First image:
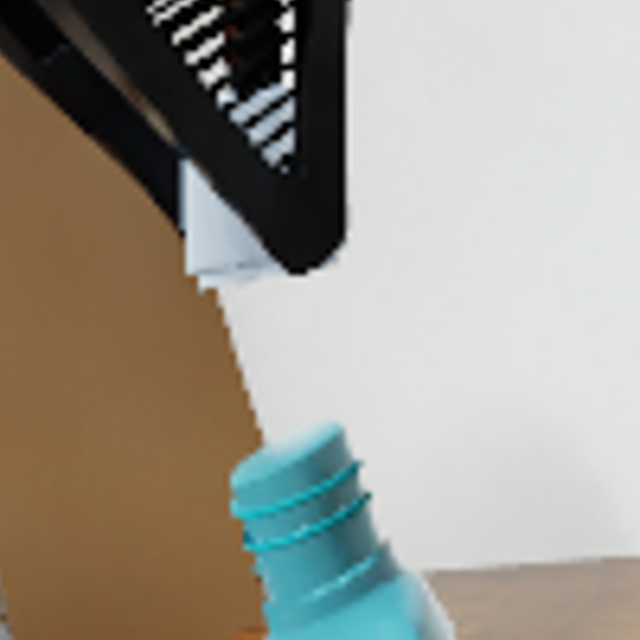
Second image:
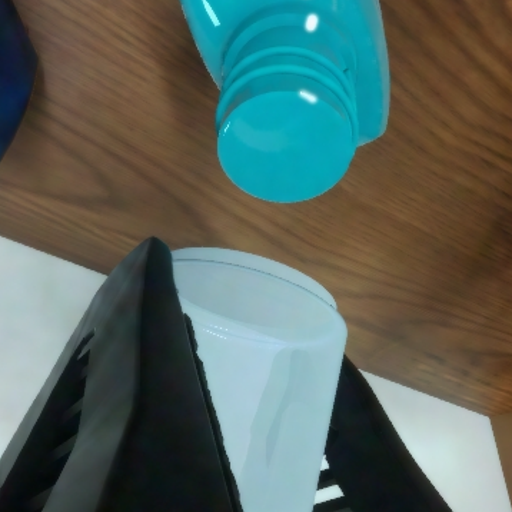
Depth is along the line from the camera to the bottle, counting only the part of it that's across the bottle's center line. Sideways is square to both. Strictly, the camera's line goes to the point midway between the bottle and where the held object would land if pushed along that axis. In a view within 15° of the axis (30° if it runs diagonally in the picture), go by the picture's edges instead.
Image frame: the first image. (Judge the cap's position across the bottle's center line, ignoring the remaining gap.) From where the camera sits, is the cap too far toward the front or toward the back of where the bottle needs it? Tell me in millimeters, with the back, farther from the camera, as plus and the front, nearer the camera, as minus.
+1 mm

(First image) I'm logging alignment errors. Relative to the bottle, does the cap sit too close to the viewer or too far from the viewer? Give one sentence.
It sits too far from the viewer.

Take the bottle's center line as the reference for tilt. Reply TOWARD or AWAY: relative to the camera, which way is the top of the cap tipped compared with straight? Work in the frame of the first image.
AWAY

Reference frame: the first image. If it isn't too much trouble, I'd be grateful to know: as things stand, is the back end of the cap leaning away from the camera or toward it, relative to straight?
Away

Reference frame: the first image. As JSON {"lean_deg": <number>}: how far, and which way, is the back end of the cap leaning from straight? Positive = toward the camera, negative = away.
{"lean_deg": -6}

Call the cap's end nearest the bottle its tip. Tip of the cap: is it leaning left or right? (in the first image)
Left.

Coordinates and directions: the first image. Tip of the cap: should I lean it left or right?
Right.

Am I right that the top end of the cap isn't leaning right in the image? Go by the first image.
No

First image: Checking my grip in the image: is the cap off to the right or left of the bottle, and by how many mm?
Right, 6 mm
